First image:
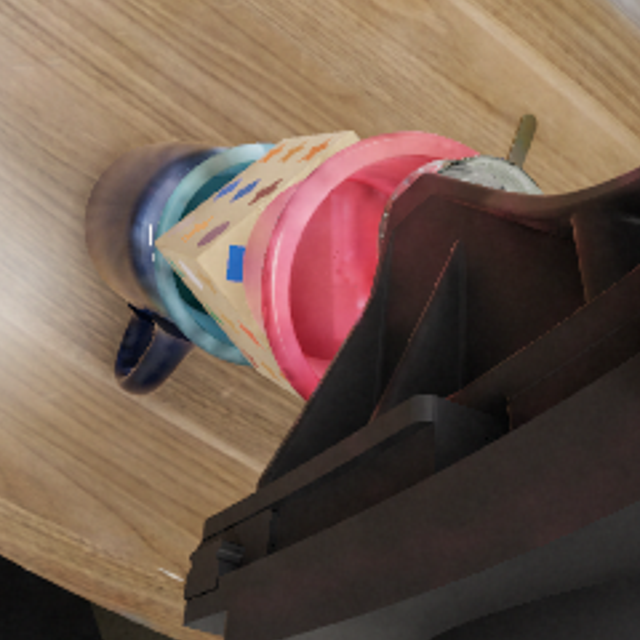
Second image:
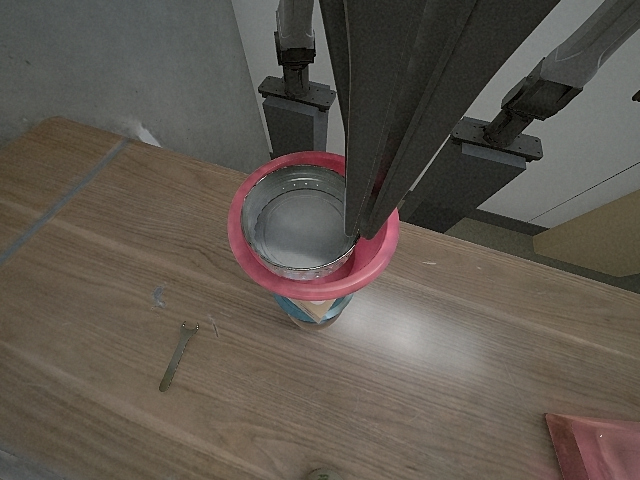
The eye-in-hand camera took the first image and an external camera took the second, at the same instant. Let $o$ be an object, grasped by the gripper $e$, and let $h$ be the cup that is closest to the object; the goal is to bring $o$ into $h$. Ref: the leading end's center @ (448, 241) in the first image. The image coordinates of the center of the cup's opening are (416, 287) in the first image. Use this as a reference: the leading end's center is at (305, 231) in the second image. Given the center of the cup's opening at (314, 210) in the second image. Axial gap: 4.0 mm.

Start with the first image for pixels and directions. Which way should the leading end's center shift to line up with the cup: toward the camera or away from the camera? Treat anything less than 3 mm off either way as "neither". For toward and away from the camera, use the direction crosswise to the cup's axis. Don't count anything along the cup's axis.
toward
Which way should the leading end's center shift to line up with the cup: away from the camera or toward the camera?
toward
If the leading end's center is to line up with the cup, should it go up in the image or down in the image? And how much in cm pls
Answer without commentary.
down, 1.15 cm
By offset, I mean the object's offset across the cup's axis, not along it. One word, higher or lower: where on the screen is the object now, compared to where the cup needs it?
higher
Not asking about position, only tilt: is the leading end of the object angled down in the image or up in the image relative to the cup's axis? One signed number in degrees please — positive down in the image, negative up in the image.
0
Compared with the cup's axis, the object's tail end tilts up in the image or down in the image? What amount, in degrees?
0°
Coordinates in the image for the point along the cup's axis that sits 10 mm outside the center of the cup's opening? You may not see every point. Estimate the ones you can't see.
(438, 292)
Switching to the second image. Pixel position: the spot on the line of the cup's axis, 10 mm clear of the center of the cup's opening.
(314, 195)
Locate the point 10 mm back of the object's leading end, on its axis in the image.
(304, 217)
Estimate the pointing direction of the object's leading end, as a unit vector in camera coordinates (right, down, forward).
[-0.02, 0.42, 0.91]
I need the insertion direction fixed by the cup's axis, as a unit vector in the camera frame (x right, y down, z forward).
[-0.03, 0.42, 0.91]
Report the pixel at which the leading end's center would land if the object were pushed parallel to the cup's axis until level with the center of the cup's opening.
(305, 236)
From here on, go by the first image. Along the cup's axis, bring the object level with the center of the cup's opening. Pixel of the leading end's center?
(439, 240)
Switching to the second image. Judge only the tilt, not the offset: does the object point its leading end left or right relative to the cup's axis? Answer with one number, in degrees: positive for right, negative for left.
0
